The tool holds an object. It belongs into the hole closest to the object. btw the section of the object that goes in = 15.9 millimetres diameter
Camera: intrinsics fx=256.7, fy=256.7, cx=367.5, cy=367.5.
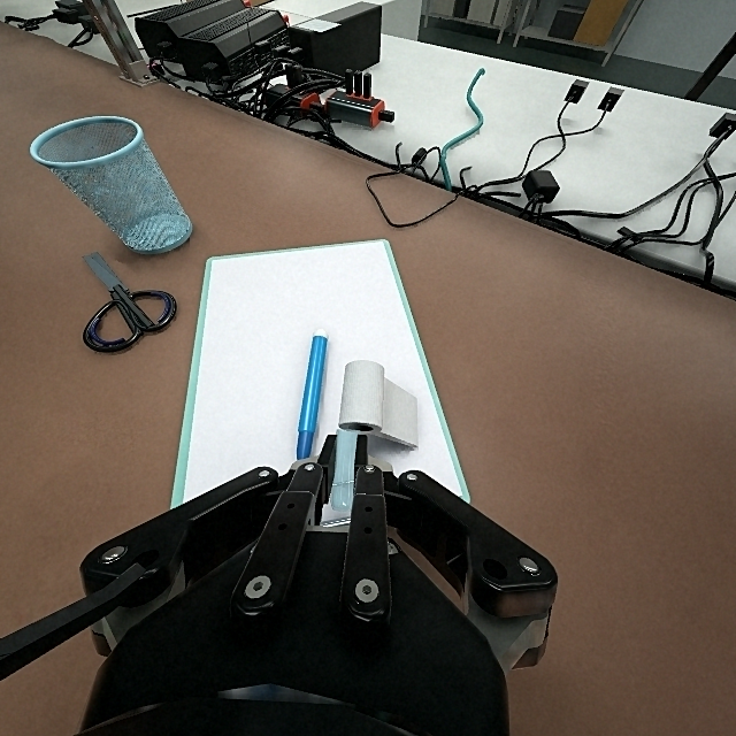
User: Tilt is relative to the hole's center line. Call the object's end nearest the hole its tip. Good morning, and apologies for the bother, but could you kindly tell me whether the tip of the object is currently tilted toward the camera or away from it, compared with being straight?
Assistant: Toward

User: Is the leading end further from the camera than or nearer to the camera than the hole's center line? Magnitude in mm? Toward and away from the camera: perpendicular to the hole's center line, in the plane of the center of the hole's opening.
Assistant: Unclear from this view: somewhere between 7.0 mm nearer and 6.0 mm further. I'd look again from closer, or from another side.

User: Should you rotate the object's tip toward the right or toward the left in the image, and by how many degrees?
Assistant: Toward the right, 1.5°

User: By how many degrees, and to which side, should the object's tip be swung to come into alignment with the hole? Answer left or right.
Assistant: 1.5 degrees, right
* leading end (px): (348, 430)
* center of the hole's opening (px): (360, 428)
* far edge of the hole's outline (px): (359, 431)
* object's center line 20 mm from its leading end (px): (346, 463)
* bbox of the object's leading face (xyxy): [336, 429, 360, 431]
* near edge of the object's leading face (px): (348, 429)
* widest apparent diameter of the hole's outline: 26 px
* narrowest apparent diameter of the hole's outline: 6 px
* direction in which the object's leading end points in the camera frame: [0.05, -0.95, 0.32]
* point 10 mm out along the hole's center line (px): (359, 444)
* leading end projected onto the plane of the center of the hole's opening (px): (349, 427)
